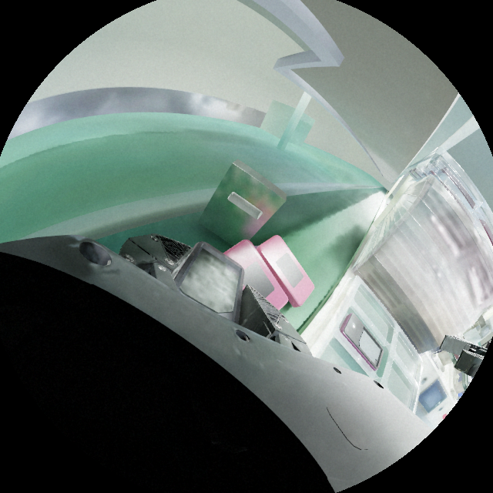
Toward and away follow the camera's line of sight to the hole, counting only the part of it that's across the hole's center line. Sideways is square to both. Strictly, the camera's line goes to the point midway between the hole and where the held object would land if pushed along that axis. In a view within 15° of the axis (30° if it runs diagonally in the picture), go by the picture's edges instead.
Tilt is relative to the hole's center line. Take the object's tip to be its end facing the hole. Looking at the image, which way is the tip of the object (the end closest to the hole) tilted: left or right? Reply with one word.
left
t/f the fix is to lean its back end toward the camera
false
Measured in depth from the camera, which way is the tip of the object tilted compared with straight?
Away from the camera
